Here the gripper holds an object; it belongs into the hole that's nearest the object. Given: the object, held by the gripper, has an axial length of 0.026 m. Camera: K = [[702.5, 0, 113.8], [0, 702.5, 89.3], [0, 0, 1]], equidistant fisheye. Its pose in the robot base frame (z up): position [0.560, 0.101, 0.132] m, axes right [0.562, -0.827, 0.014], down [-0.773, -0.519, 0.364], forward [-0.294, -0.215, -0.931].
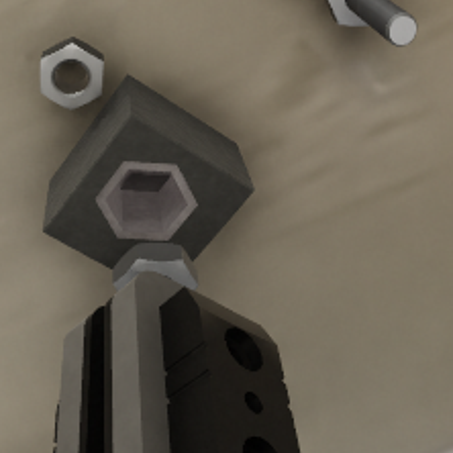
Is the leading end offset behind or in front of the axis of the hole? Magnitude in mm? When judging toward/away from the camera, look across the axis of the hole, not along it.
in front, 0.2 mm

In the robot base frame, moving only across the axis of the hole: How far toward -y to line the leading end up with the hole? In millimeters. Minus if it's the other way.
0.0

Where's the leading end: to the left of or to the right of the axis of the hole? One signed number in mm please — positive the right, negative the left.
0.2
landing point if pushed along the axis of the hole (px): (147, 201)

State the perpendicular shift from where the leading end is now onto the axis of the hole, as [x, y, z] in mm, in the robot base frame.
[-0.3, 0.0, 0.0]

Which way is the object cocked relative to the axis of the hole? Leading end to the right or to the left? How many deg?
right, 1°

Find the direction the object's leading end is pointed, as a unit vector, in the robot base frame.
[0.16, 0.11, -0.98]

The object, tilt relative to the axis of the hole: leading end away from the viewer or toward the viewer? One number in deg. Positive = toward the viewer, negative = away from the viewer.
11
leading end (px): (154, 267)
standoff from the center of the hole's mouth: 20.9 mm
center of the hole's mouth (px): (146, 202)
